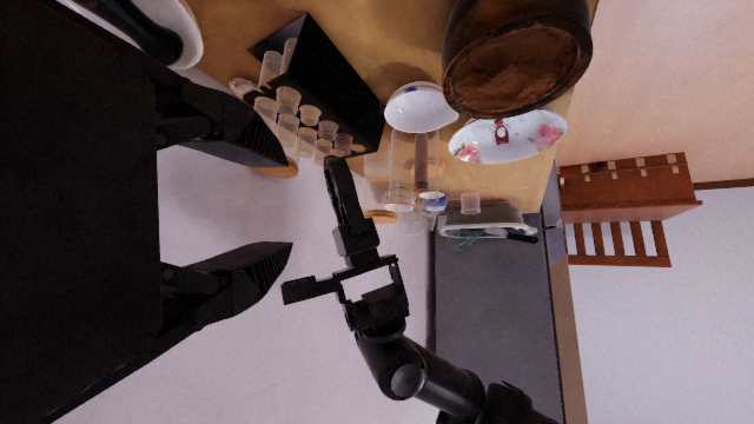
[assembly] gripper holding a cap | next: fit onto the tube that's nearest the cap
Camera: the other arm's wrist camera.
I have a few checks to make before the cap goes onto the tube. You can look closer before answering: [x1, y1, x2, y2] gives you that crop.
[270, 110, 390, 230]
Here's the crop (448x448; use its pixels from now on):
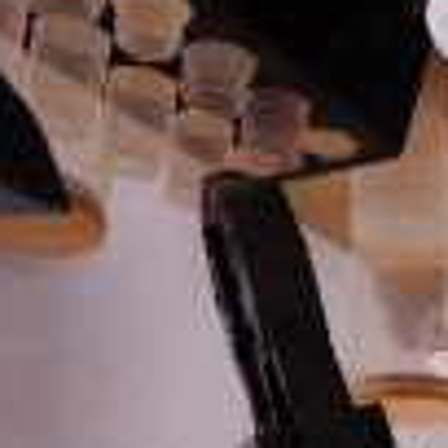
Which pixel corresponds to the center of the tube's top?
(270, 161)
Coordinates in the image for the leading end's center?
(235, 185)
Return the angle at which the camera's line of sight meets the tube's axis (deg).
64°
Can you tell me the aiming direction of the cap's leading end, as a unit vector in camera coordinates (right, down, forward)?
[0.00, -0.98, 0.20]
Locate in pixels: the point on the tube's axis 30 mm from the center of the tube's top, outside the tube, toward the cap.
(264, 224)
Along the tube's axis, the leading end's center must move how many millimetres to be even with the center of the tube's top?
13.6 mm
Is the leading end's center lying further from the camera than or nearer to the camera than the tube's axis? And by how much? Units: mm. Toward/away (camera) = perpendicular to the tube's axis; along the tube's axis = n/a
Can't tell exactly from this view: probably between 16.0 mm nearer and 3.0 mm further. I'd look again from closer, or from another side.
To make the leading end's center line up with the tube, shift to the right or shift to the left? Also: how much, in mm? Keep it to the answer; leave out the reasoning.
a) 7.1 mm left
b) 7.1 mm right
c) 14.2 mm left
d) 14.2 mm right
d
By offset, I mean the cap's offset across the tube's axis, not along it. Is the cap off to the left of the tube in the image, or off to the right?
It's off to the left.
